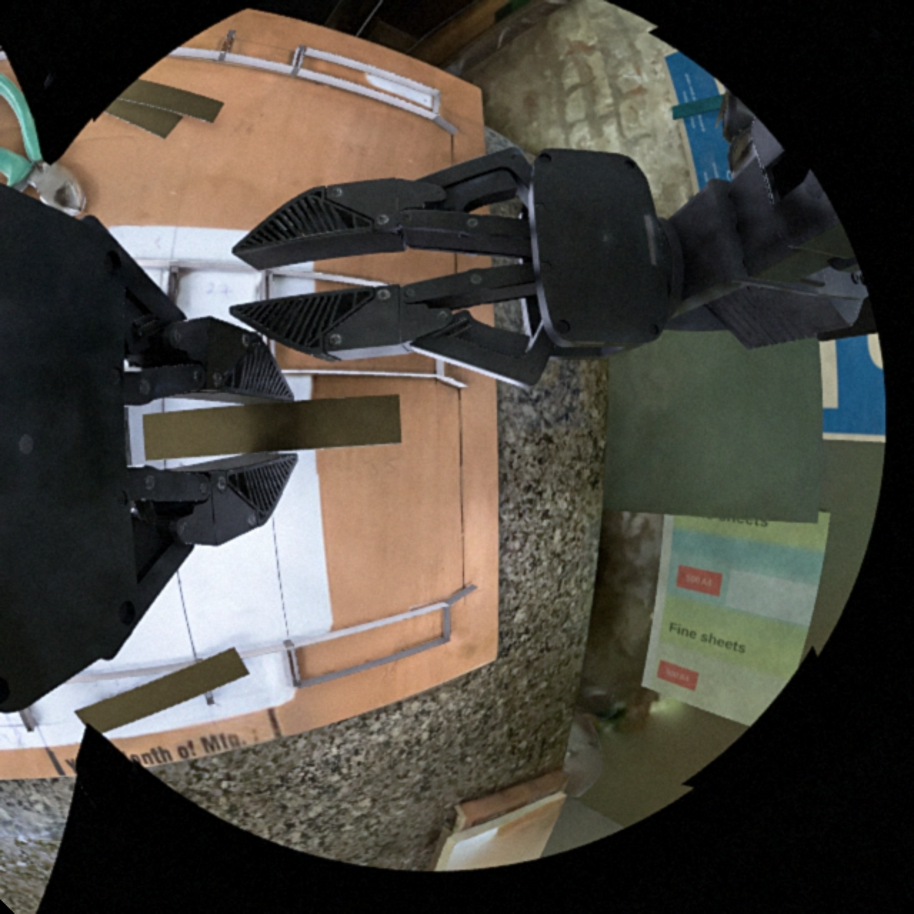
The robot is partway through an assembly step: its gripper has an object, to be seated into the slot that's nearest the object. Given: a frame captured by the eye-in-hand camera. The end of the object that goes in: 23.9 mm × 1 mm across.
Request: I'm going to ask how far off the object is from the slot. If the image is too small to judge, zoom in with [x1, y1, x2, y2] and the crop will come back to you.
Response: [70, 320, 320, 570]
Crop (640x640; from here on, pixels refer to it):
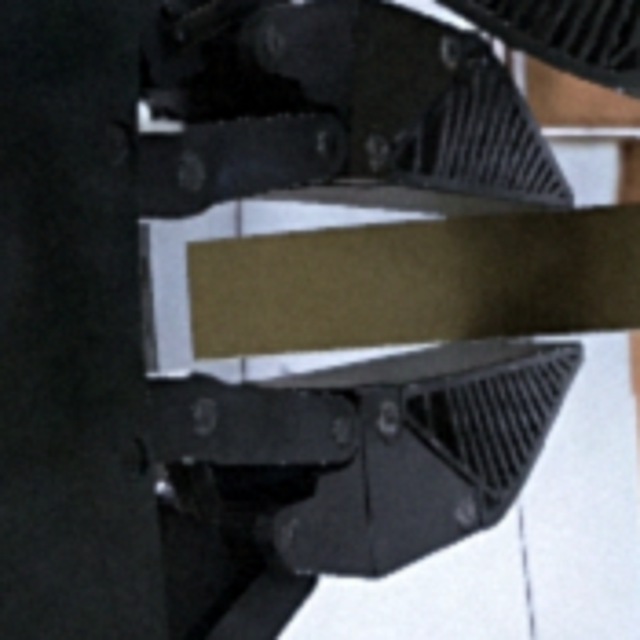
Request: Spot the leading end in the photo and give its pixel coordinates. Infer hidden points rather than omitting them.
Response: (189, 302)
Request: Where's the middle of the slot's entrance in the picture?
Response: (147, 317)
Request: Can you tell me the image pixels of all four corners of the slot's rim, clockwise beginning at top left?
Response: (141, 256), (146, 256), (155, 377), (150, 377)
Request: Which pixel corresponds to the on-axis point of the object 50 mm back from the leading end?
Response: (414, 283)
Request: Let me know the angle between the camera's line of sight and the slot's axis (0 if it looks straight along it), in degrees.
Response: 61 degrees
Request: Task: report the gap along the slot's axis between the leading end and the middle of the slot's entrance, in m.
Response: 0.0137 m
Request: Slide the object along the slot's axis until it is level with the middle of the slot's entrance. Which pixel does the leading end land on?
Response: (133, 307)
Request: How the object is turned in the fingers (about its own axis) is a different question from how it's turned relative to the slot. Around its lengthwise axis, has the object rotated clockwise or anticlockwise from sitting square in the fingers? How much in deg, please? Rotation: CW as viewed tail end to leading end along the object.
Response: 0 degrees
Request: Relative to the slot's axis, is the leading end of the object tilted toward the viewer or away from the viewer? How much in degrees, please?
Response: Away, 1 degree
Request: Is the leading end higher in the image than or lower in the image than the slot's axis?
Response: Higher
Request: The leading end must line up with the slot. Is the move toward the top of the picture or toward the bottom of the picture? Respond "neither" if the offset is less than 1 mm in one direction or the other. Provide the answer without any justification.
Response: Down
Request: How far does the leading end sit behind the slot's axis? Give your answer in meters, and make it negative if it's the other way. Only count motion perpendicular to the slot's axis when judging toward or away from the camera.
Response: -0.0060
